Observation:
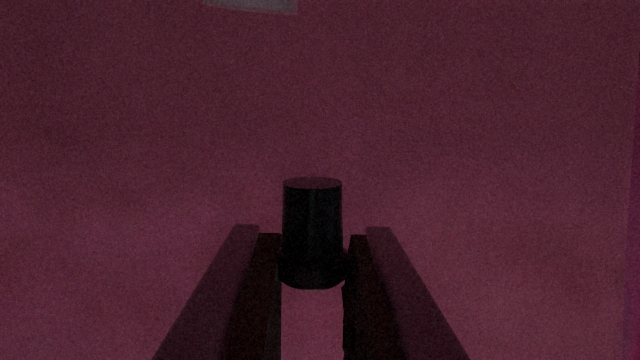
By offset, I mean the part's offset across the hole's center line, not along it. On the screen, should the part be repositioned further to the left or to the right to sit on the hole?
It should be repositioned further to the left.
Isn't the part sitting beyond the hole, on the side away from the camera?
Yes
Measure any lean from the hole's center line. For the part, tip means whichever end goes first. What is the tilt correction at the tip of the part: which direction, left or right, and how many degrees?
Right, 5°
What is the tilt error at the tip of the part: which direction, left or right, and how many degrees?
Left, 5°
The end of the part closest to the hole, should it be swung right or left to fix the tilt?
It should be swung right.
